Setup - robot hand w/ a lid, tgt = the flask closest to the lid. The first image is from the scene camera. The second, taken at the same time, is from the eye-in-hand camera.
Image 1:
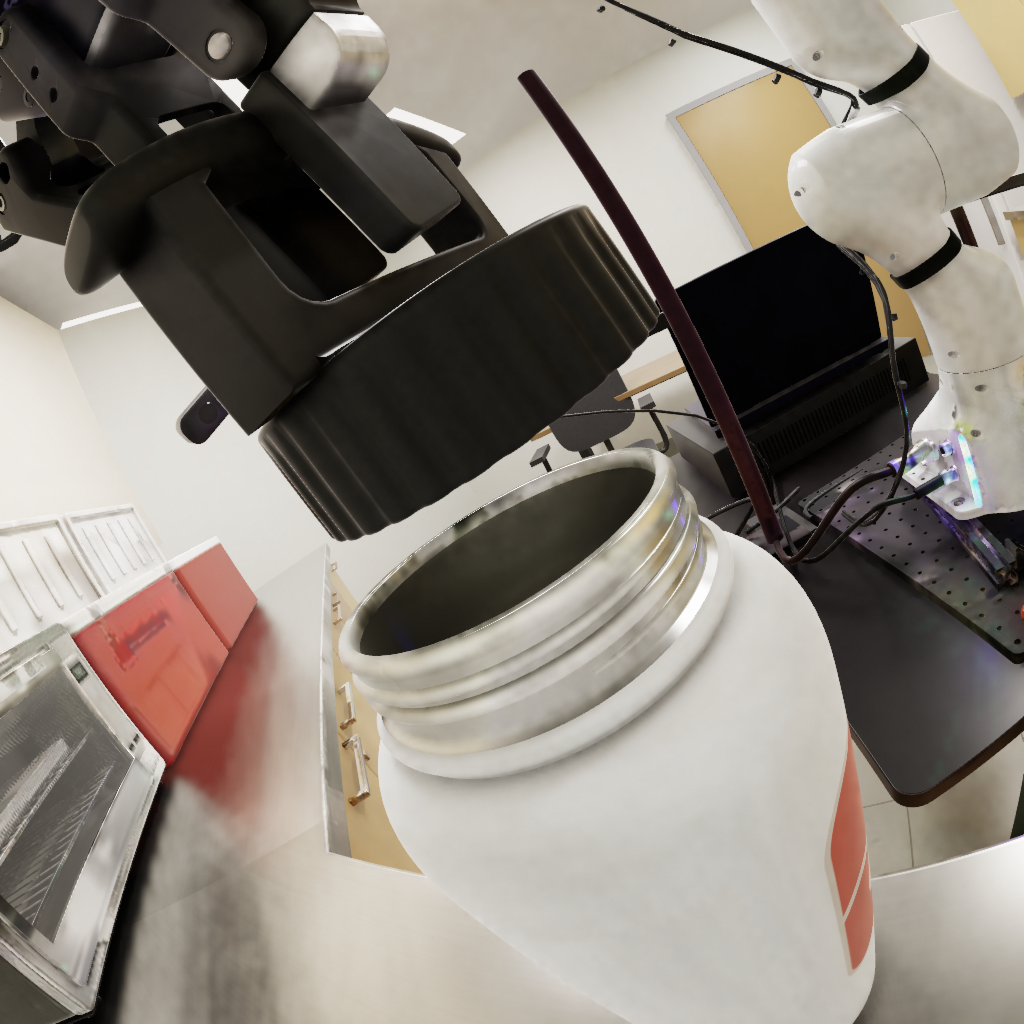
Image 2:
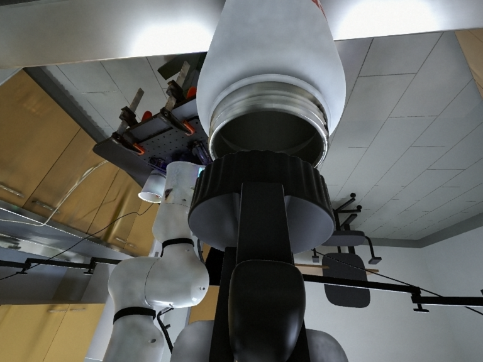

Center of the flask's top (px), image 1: (493, 540)
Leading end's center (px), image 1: (489, 416)
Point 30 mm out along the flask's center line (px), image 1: (399, 381)
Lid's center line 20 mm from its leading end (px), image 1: (424, 323)
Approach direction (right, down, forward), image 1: [0.49, 0.84, 0.23]
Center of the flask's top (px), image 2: (265, 156)
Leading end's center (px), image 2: (259, 195)
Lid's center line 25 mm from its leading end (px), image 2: (257, 239)
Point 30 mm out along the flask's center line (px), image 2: (264, 207)
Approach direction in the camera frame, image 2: [0.09, -0.85, 0.52]
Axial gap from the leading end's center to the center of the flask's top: 17.3 mm
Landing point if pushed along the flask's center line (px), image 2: (260, 170)
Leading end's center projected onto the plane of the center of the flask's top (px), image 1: (537, 499)
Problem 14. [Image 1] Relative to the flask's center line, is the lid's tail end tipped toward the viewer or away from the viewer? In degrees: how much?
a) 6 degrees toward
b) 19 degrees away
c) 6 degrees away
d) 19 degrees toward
a
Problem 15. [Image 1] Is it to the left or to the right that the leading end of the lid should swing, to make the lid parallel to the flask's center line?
Left
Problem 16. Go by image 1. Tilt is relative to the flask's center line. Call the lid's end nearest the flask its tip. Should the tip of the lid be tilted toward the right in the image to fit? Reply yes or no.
no
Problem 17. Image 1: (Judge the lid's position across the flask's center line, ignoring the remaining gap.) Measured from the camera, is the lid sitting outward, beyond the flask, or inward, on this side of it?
Outward
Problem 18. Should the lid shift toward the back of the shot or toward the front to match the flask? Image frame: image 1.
Toward the front
